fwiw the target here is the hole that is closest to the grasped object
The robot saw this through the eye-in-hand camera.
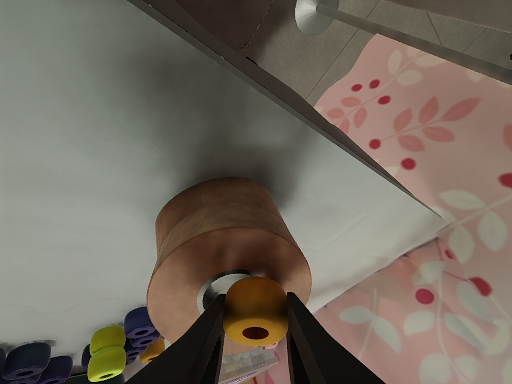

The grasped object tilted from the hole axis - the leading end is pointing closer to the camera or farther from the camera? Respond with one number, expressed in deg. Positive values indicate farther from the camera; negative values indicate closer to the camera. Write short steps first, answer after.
Leading end at [256, 291]
10 mm back along its center line: [255, 312]
If it were straight, that would be at [260, 308]
The difference has a component of 3.4 px farther from the camera
At about 1.7 px/mm, that's 3.4 / 1.7 = 2.0 mm
Its tail end leans asin(2.0 / 10) = 12° that way, so its leading end points closer to the camera
Answer: -12

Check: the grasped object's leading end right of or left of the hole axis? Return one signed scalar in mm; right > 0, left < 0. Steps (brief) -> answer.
Leading end at [256, 291], hole at [234, 299]
Gap along the axis ≈ 3.4 mm
Pushed straight in, it lands at [255, 286]
Its miss has a component of 22.7 px right
Scale that way ≈ 2.09 px/mm
Offset = 22.7 / 2.09 = 10.9 mm
Answer: 10.9

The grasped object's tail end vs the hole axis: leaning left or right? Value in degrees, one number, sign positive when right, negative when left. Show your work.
Leading end at [256, 291]
10 mm back along its center line: [255, 312]
If it were straight, that would be at [260, 308]
The difference has a component of 5.2 px left
At about 2.34 px/mm, that's 5.2 / 2.34 = 2.2 mm
Its tail end leans asin(2.2 / 10) = 13° that way, so its leading end points right
Answer: -13

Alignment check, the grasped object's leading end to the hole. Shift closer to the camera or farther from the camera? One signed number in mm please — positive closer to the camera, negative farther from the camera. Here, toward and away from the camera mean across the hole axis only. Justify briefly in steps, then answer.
Leading end at [256, 291], hole at [234, 299]
Gap along the axis ≈ 3.4 mm
Pushed straight in, it lands at [255, 286]
Its miss has a component of 7.9 px closer to the camera
Scale that way ≈ 1.58 px/mm
Offset = 7.9 / 1.58 = 5.0 mm
Answer: -5.0

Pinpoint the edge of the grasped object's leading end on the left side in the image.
[229, 292]

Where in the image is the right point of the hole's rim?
[264, 291]

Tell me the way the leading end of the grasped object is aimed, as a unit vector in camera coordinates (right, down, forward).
[0.02, -0.57, 0.82]

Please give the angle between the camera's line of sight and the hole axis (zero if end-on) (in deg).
46

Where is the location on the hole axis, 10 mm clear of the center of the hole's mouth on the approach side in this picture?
[236, 316]

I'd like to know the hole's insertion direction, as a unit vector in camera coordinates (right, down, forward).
[-0.18, -0.36, 0.92]
